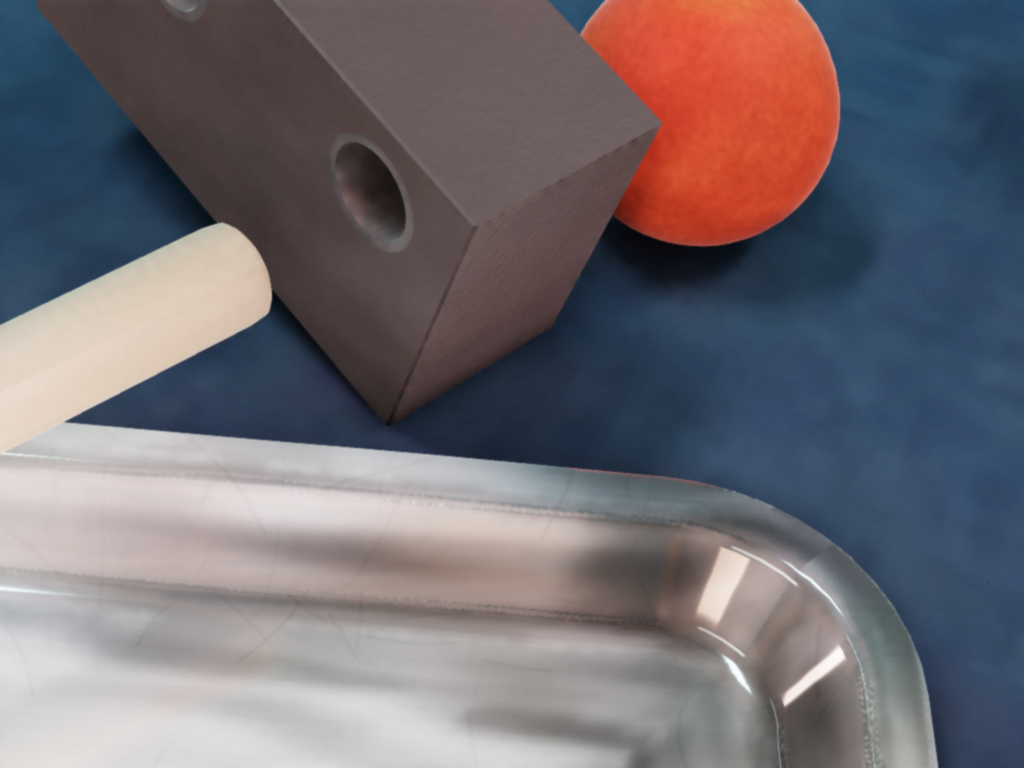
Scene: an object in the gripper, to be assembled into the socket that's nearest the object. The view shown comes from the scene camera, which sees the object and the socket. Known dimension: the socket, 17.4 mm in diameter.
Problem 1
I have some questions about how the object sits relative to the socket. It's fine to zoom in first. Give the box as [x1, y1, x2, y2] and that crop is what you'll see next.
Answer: [0, 40, 600, 640]
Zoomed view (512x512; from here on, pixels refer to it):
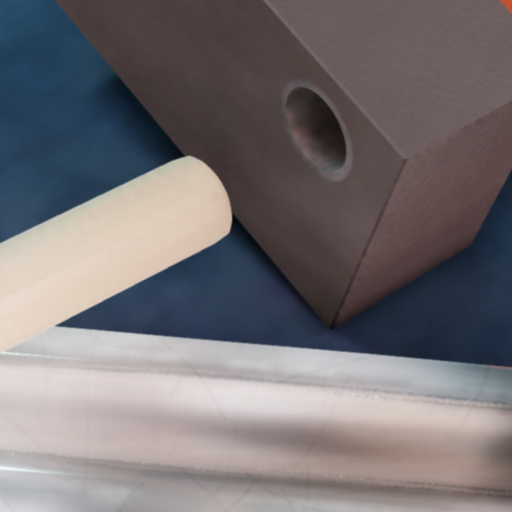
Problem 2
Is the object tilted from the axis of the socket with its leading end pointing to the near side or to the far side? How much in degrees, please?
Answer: 6° to the near side
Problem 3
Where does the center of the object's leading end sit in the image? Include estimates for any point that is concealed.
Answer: (215, 191)
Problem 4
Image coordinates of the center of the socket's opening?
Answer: (315, 130)
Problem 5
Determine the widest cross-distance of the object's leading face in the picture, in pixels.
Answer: 83
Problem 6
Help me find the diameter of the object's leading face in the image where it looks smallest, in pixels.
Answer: 28
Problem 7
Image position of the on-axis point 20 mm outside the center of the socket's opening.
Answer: (231, 174)
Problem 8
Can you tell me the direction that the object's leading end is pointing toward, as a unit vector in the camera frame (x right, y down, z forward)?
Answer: [0.79, -0.45, 0.43]
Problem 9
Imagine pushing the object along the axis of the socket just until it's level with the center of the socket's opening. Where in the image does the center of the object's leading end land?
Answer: (316, 138)
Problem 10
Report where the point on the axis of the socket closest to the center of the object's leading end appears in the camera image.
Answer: (214, 183)
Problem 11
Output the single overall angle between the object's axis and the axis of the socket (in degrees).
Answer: 6
